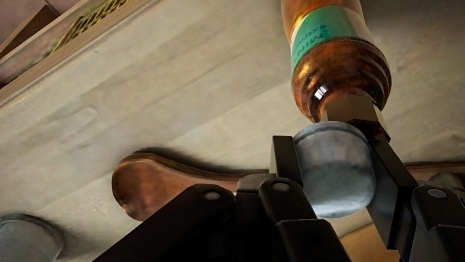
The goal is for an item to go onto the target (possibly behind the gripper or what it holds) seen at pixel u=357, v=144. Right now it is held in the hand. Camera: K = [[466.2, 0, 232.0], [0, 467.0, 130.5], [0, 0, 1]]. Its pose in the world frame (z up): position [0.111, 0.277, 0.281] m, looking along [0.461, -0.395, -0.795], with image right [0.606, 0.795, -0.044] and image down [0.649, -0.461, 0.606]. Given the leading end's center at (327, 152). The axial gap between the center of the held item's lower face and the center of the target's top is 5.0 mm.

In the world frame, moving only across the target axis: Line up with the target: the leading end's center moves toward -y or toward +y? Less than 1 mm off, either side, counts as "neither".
+y
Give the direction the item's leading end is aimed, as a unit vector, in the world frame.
[-0.02, 0.01, -1.00]
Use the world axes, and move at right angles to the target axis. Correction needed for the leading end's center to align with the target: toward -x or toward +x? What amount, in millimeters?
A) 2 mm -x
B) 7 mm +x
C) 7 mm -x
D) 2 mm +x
B
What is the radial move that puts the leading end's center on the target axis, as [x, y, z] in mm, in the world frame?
[6.9, 9.3, 0.0]
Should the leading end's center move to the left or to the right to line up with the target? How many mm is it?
11 mm right
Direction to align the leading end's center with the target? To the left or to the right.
Right
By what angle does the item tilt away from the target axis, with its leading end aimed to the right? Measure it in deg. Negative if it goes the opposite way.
0
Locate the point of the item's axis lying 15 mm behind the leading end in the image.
(332, 182)
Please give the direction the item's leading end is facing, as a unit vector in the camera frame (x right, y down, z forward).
[0.04, -0.62, 0.78]
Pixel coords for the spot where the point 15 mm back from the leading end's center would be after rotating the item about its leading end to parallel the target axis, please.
(332, 181)
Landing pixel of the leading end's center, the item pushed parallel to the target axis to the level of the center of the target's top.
(325, 144)
